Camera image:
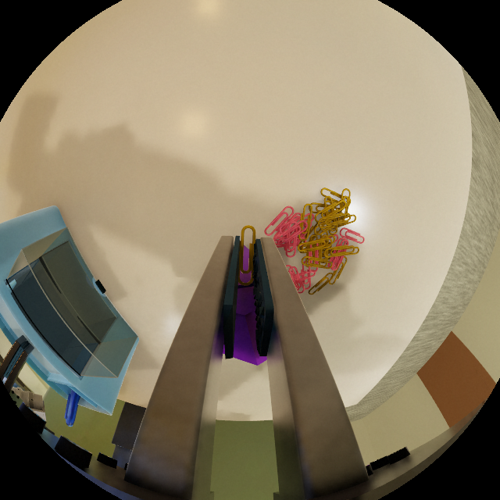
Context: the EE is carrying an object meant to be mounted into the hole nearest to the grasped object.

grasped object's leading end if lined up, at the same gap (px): (243, 284)
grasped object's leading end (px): (245, 285)
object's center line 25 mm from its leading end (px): (246, 234)
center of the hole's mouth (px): (244, 286)
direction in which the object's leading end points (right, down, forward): [-0.04, 1.00, 0.03]
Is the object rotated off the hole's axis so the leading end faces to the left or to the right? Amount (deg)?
left, 13.7 degrees
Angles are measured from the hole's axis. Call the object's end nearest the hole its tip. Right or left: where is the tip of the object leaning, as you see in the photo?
left
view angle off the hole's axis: 57.9 degrees
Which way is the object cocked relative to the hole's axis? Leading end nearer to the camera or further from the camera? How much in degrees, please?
nearer, 19.1 degrees
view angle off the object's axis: 77.5 degrees
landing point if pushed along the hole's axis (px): (245, 287)
